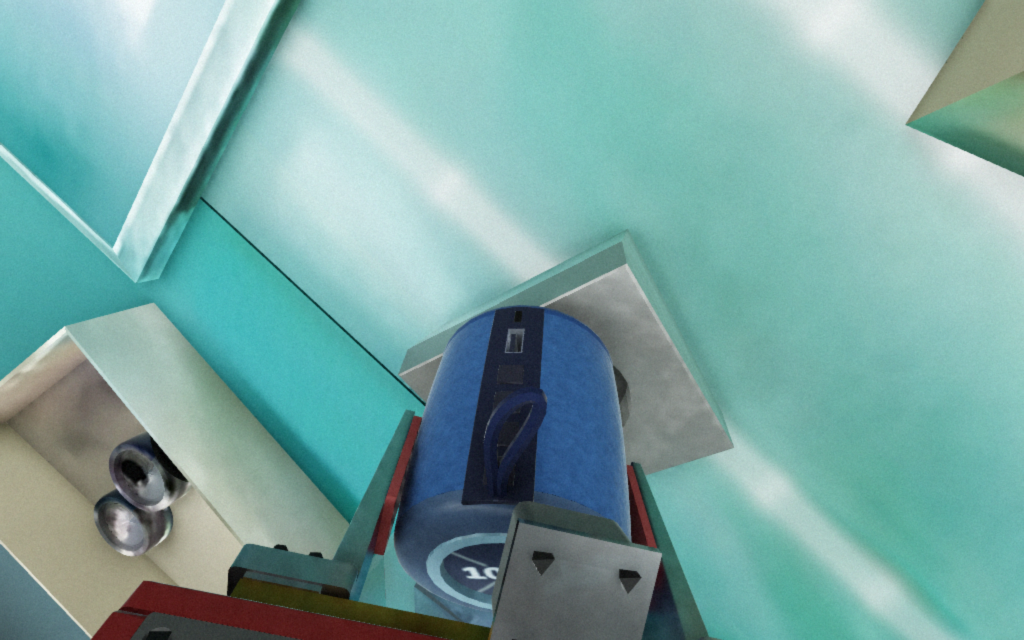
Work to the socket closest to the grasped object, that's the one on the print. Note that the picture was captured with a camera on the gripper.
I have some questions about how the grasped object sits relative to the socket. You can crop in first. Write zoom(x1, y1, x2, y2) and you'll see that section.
zoom(280, 60, 790, 570)
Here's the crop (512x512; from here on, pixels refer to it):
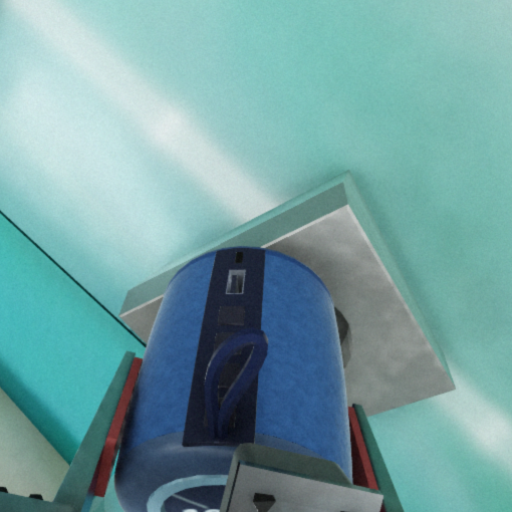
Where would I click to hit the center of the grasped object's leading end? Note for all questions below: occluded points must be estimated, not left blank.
[247, 311]
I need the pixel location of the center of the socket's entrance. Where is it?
[272, 346]
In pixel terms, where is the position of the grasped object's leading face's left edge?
[164, 306]
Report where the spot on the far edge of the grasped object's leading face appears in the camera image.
[246, 366]
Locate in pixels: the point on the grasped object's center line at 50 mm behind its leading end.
[239, 409]
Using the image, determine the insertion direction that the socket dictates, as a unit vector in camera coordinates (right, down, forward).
[0.08, -0.58, 0.81]
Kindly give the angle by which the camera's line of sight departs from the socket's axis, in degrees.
45°
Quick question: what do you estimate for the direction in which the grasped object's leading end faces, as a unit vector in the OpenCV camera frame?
[0.08, -0.63, 0.77]
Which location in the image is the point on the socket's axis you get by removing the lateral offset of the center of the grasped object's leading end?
[272, 358]
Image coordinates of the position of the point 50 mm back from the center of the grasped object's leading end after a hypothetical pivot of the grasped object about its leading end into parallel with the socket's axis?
[240, 404]
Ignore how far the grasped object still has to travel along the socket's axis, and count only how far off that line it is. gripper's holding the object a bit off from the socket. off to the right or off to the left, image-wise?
to the left
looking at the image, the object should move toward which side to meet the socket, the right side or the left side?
the right side
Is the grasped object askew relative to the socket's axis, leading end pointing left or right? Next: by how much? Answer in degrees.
0°
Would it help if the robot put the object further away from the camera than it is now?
Yes
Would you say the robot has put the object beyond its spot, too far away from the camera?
No
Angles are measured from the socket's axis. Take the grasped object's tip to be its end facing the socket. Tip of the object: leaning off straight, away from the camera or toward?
Toward
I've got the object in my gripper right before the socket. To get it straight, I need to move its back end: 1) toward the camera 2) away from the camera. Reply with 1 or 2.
1
